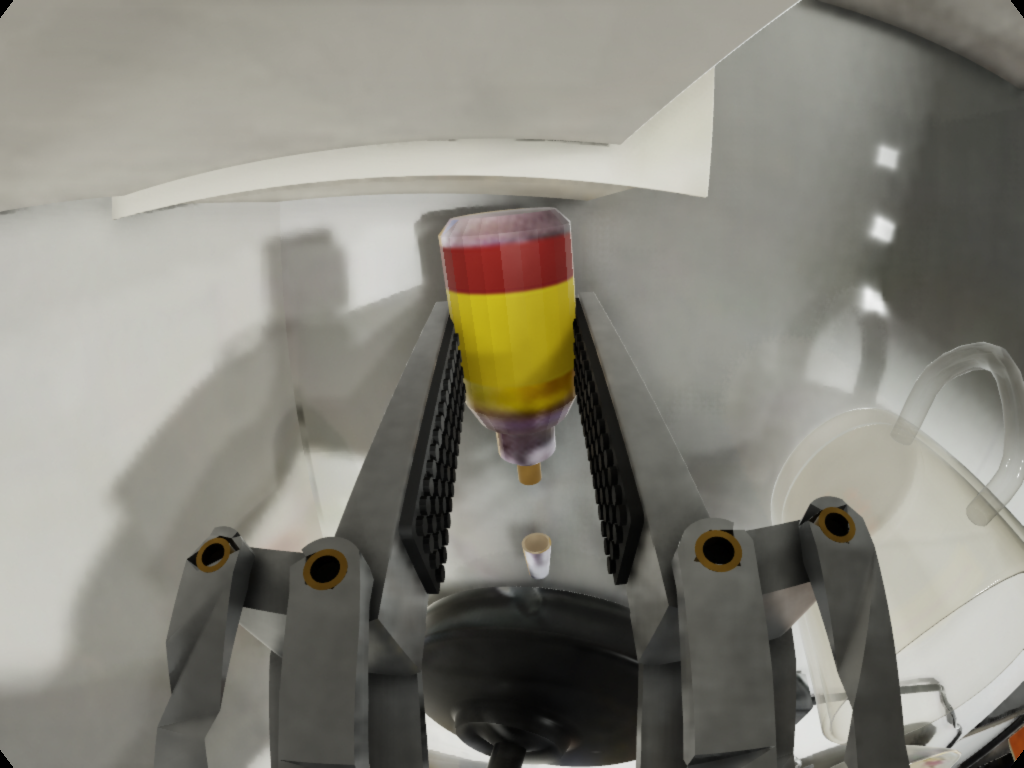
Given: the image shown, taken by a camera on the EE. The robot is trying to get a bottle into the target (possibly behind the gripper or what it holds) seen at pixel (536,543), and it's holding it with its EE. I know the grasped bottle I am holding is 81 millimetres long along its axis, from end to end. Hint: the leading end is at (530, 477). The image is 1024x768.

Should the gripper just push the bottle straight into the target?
Yes. It's lined up and straight, so guide it straight in.
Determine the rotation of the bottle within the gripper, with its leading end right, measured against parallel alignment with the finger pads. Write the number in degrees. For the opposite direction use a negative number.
2
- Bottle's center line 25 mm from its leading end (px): (523, 410)
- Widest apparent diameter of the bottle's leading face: 23 px
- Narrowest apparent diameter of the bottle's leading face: 14 px
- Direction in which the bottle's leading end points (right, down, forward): [0.10, 0.90, 0.43]
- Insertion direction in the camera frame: [0.09, 0.90, 0.42]
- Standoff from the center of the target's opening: 30 mm
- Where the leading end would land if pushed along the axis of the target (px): (535, 542)
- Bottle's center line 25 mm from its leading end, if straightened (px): (523, 409)
